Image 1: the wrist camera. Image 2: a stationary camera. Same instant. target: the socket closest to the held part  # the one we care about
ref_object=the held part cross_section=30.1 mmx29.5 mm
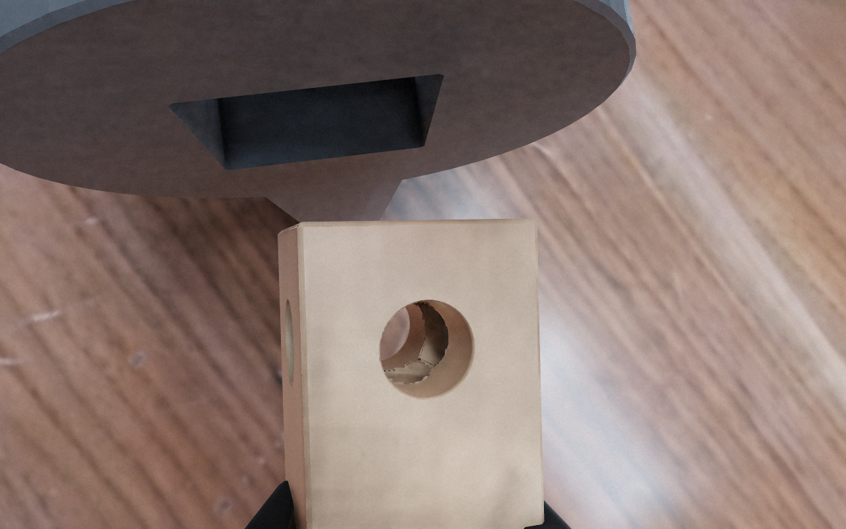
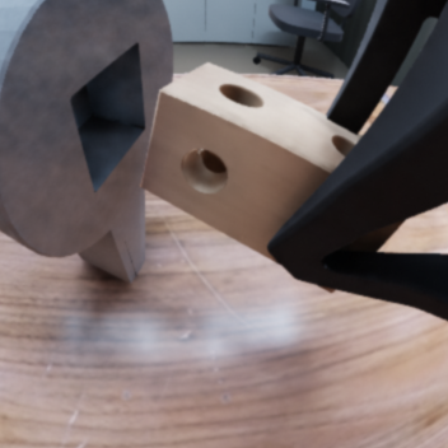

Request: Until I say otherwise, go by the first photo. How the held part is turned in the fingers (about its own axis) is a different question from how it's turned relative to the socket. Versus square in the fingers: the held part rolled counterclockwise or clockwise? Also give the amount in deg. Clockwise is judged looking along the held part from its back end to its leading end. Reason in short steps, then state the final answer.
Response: Across its leading end, its midline runs from (285, 227) to (493, 223)
Square in the fingers, that would run from (286, 227) to (499, 222)
So it's rolled about 13° clockwise
Answer: Clockwise, 13°
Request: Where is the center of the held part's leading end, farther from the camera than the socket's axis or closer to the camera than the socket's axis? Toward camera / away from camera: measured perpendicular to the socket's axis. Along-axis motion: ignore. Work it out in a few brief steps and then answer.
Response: The first photo: leading end at (393, 225), socket at (318, 129)
The second photo: leading end at (174, 121), socket at (116, 116)
Let g be the gap along the axis, d the offset away from the first photo's camera, and s the offset to the right in the first photo
s ≈ 8.4 mm
In the first photo it looks 13.9 mm out along the axis: 0.96 g + 0.29 d - 0.01 s = 13.9
In the second photo it looks -3.0 mm across the axis (down is positive): 0.74 d - 0.67 s = -3.0
Solving: g = 13.5 mm, d = 3.6 mm
Answer: Farther
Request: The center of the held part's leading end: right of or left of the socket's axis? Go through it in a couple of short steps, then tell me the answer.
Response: Leading end at (393, 225), socket at (318, 129)
Gap along the axis ≈ 13.6 mm
Pushed straight in, it lands at (380, 129)
Its miss has a component of 61.5 px right
Scale that way ≈ 7.32 px/mm
Offset = 61.5 / 7.32 = 8.4 mm
Answer: Right
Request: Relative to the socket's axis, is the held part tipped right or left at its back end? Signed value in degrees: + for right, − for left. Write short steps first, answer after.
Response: Leading end at (393, 225)
30 mm back along its center line: (400, 440)
If it were straight, that would be at (424, 444)
The difference has a component of 22.6 px left
At about 7.31 px/mm, that's 22.6 / 7.31 = 3.1 mm
Its back end leans asin(3.1 / 30) = 6° that way, so its leading end points right
Answer: -6
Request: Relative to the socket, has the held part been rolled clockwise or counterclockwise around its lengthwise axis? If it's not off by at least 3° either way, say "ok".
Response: Clockwise
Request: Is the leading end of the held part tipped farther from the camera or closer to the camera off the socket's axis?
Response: Closer
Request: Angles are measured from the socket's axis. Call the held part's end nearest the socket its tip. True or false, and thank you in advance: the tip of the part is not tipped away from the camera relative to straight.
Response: True
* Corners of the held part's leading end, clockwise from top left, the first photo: (277, 230), (297, 221), (538, 218), (459, 227)
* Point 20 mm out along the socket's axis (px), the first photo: (337, 277)
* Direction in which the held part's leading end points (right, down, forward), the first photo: [-0.03, -1.00, -0.02]
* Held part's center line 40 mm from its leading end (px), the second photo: (306, 187)
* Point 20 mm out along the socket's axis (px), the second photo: (185, 135)
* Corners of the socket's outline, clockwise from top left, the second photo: (69, 98), (138, 41), (145, 128), (95, 193)
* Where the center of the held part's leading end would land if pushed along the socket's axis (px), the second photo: (132, 110)
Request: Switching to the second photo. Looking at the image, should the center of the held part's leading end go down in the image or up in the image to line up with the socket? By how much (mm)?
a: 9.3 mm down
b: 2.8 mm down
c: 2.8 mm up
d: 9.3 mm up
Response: b
